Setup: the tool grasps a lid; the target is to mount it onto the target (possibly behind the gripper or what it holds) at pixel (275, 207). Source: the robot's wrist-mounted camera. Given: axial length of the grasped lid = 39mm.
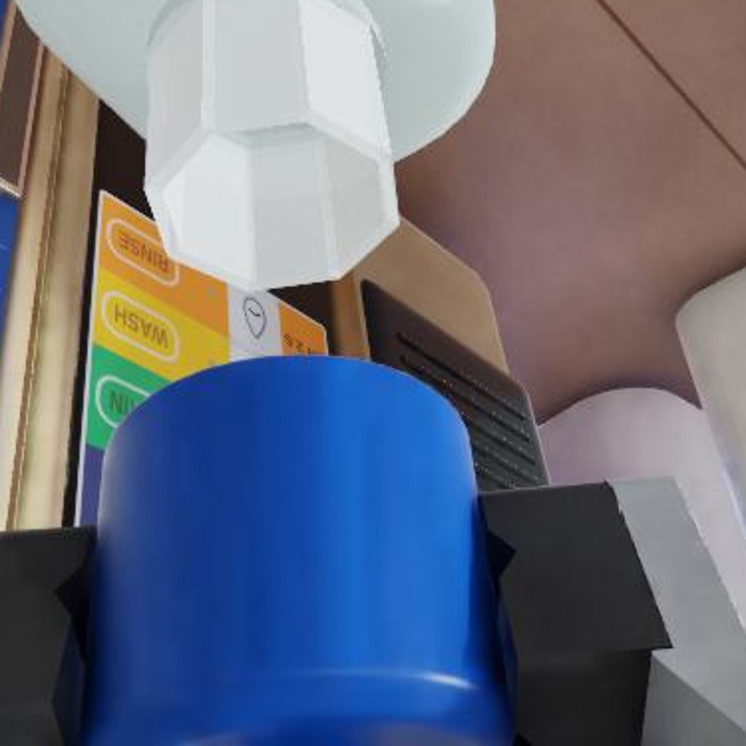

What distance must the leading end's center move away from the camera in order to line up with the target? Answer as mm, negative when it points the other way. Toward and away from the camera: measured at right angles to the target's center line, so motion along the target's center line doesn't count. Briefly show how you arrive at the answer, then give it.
Leading end at (289, 458), target at (275, 207)
Gap along the axis ≈ 23.2 mm
Pushed straight on, it lands at (276, 248)
Its miss has a component of 41.2 px further from the camera
Scale that way ≈ 7.48 px/mm
Offset = 41.2 / 7.48 = 5.5 mm
Answer: -5.5
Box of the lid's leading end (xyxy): [104, 349, 467, 544]
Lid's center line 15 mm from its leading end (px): (297, 640)
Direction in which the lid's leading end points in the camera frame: [-0.10, -0.73, 0.68]
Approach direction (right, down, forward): [-0.12, -0.72, 0.68]
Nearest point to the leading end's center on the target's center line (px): (288, 419)
